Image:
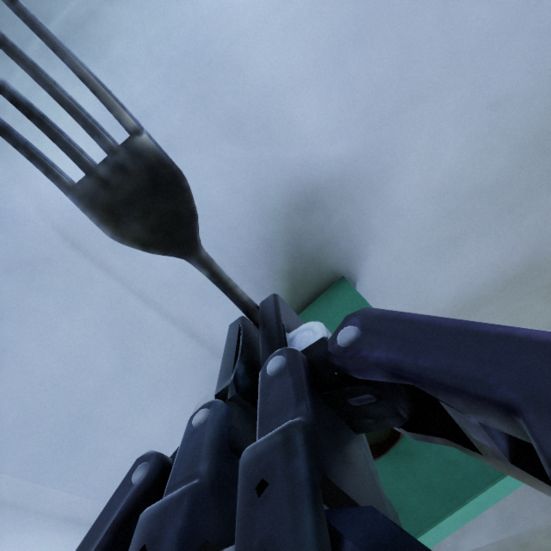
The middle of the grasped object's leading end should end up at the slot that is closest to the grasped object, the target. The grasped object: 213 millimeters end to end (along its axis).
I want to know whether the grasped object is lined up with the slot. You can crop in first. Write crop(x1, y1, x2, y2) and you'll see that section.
crop(350, 400, 450, 500)
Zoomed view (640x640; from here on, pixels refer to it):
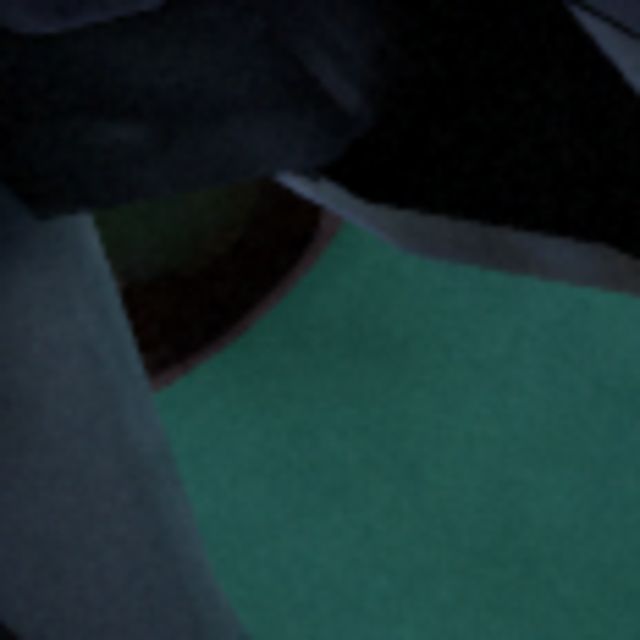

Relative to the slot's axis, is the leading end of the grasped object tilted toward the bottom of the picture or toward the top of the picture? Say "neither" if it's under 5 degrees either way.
down

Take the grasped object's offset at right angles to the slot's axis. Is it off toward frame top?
Yes

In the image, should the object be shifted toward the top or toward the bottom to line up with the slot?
Toward the bottom
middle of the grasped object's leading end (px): [217, 251]
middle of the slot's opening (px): [197, 290]
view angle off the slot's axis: 29 degrees
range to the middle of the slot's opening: 19.1 cm
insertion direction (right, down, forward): [0.63, 0.57, 0.53]

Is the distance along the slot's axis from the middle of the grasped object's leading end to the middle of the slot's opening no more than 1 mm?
yes
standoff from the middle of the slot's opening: 1 mm
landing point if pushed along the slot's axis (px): [222, 254]
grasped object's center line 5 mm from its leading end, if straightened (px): [187, 231]
